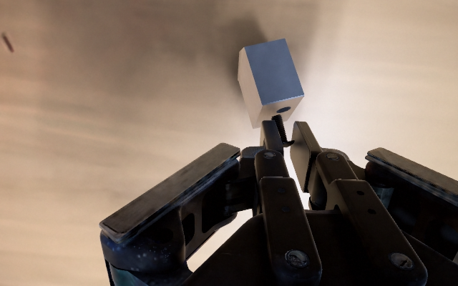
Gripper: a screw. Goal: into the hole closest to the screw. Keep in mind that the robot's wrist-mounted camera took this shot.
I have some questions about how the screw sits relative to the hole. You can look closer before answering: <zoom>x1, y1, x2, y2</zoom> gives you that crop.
<zoom>230, 100, 330, 200</zoom>
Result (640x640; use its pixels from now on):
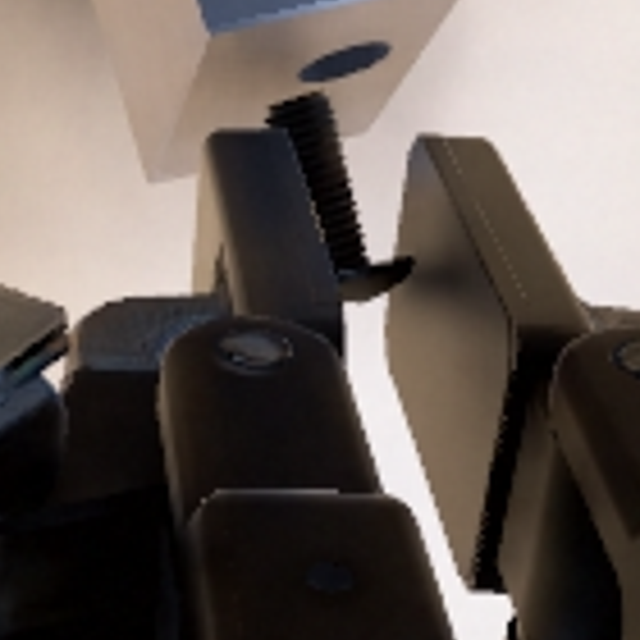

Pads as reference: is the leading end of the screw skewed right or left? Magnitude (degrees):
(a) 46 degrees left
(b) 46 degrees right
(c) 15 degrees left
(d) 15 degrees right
c

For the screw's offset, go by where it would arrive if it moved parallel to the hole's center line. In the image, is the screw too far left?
Yes

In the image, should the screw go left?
No

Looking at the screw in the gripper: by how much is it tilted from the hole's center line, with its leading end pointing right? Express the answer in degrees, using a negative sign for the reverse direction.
4

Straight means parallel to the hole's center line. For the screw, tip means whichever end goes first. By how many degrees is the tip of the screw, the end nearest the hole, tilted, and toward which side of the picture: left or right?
4° to the right

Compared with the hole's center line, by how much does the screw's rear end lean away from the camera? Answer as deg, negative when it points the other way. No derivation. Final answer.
12

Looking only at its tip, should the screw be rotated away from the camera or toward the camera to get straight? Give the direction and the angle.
Away from the camera, 12°

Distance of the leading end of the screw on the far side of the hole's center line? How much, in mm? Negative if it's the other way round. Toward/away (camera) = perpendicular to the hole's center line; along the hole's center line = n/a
-5.4

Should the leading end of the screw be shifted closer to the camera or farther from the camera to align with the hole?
farther
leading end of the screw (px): x=294, y=97
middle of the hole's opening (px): x=344, y=62
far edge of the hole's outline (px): x=348, y=75
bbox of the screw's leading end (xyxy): [259, 88, 329, 105]
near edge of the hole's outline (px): x=341, y=49
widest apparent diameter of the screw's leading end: 72 px
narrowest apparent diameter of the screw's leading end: 5 px
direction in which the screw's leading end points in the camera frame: [-0.23, -0.97, 0.01]
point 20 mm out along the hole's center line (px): x=413, y=275
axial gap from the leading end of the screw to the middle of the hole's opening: 3.1 mm
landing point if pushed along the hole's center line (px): x=284, y=64
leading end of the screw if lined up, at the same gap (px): x=355, y=95
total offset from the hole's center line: 7.4 mm
